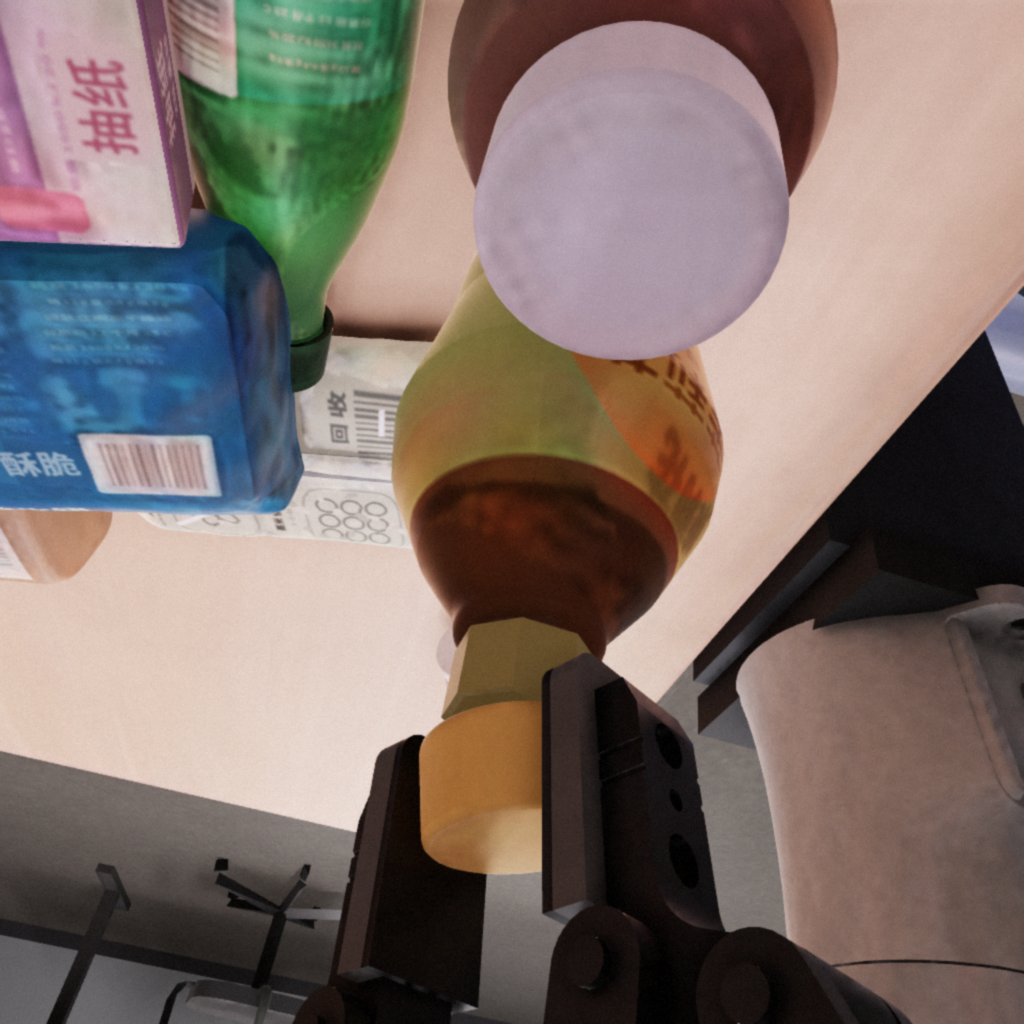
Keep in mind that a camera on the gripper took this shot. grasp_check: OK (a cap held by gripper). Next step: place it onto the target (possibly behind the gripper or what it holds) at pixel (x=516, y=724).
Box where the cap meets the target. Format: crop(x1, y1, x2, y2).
crop(290, 560, 620, 890)
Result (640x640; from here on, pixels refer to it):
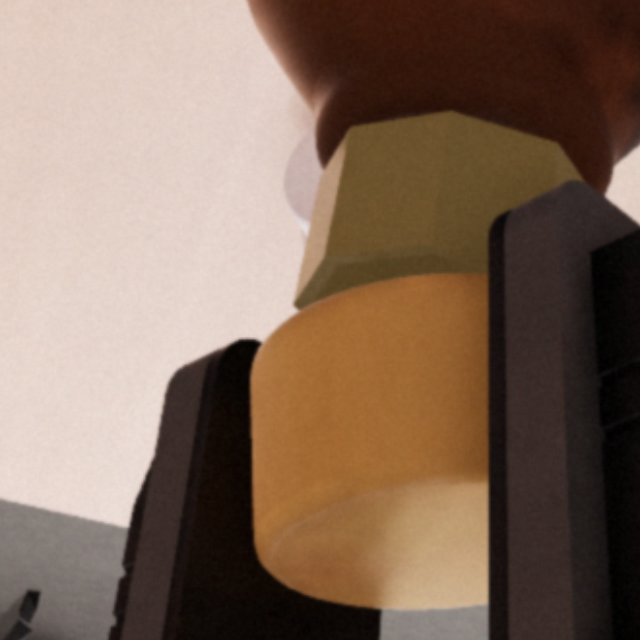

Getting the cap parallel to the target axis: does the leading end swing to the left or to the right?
Right

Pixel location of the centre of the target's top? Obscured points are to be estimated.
(439, 319)

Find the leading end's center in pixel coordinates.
(434, 355)

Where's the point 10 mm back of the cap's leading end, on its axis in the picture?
(443, 471)

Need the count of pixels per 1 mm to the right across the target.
11.6

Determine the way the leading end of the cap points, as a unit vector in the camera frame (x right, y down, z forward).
[-0.07, -0.75, 0.66]

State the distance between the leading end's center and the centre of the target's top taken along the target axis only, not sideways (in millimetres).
3.4 mm

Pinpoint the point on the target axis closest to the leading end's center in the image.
(433, 357)

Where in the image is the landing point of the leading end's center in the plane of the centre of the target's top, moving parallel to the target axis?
(439, 318)
